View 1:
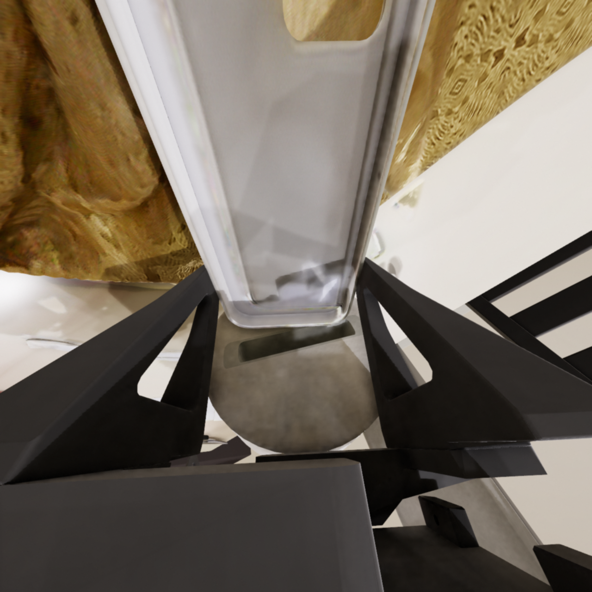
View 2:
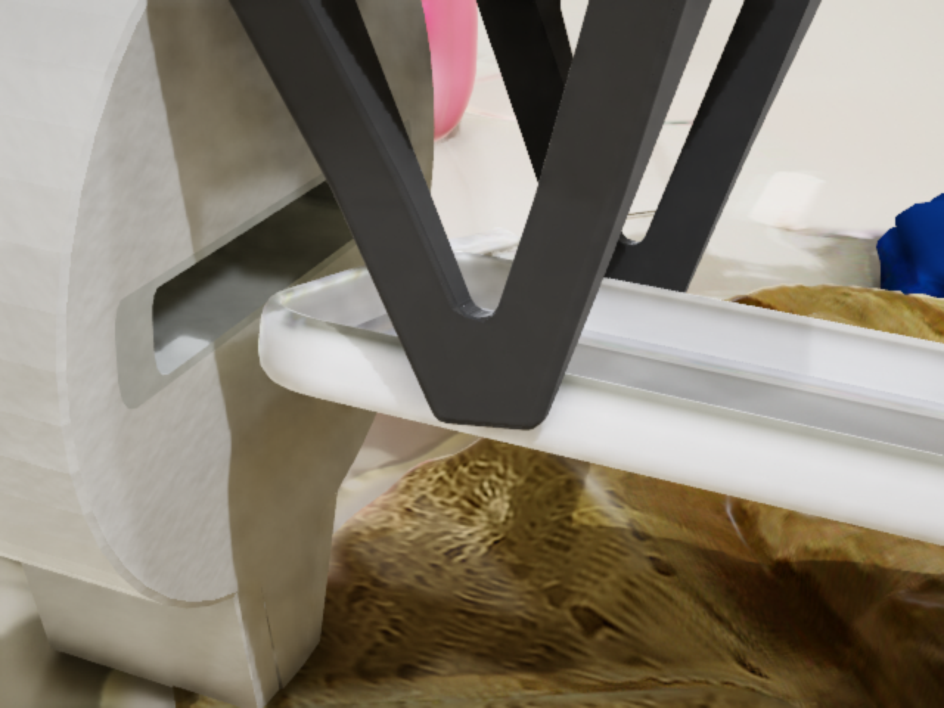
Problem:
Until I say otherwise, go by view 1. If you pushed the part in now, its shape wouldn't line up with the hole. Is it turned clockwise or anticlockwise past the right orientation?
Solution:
It's turned clockwise past it.
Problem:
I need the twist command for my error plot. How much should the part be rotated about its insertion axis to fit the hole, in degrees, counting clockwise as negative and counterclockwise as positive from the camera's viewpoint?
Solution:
13°
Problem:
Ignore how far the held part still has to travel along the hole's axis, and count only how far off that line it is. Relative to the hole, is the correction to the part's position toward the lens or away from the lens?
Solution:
Toward the lens
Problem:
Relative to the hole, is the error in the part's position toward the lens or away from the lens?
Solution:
Away from the lens
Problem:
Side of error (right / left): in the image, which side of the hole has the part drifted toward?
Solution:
Left
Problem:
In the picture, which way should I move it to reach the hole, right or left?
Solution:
right
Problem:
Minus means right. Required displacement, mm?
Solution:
-5.4 mm
